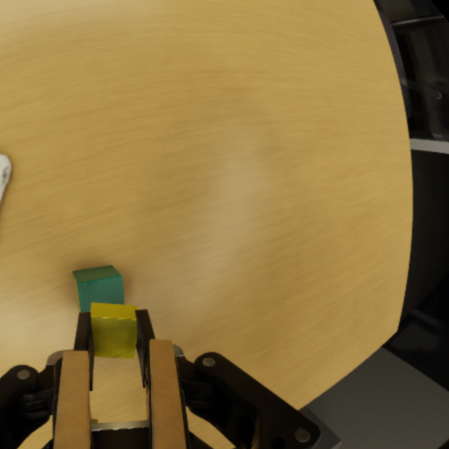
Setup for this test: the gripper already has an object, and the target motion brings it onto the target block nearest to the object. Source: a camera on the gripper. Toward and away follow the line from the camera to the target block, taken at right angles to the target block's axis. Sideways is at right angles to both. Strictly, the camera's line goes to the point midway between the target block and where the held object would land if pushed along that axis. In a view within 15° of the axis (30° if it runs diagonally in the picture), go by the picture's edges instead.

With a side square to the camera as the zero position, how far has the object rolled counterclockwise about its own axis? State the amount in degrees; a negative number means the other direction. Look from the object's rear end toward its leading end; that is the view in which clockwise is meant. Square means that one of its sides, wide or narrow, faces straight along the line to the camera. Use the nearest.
-11
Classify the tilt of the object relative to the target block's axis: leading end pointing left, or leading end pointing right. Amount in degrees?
right, 13 deg
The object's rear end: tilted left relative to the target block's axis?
yes
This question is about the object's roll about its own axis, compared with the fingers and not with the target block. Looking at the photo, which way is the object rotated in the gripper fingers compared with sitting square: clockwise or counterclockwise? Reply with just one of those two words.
clockwise
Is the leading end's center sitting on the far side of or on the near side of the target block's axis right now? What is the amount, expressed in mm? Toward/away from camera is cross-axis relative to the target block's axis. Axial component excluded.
far side, 4.0 mm
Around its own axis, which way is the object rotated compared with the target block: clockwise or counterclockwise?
clockwise
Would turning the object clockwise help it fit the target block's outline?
No.
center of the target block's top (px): [102, 299]
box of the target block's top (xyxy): [76, 275, 125, 322]
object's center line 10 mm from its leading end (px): [113, 333]
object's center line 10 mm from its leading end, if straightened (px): [116, 331]
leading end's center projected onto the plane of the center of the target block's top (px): [102, 305]
